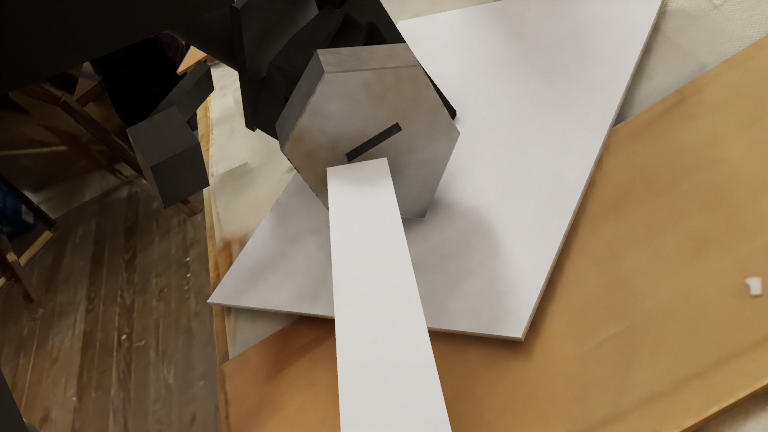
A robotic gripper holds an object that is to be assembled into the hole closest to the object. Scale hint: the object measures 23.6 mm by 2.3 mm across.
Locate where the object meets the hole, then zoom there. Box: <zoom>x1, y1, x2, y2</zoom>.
<zoom>240, 80, 480, 320</zoom>
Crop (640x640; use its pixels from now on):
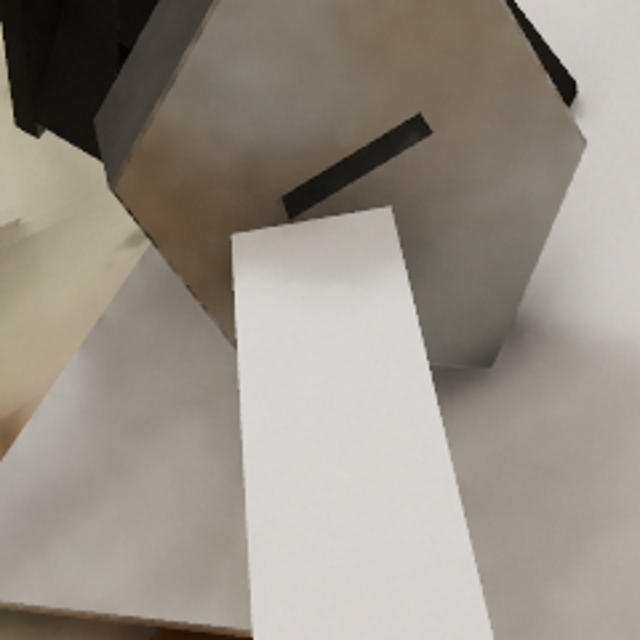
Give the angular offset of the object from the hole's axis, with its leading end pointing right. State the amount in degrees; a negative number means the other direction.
4.3
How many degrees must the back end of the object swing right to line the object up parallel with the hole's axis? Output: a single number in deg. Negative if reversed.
4.3
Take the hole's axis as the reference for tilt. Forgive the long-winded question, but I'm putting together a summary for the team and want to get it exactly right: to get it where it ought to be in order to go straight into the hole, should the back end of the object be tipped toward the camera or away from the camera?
Away
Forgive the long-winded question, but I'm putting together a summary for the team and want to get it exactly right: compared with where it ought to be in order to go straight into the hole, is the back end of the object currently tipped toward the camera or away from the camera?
Toward
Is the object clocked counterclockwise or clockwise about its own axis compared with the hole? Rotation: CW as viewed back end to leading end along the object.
Clockwise
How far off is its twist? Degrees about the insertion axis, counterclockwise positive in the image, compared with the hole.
-21.8
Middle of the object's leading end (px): (312, 227)
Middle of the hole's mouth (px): (354, 166)
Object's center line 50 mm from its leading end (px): (334, 379)
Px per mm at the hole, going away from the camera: 5.7
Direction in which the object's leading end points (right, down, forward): [-0.09, -0.44, 0.90]
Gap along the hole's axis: 0.0131 m
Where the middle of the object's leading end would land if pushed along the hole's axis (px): (296, 183)
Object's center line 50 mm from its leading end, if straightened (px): (386, 427)
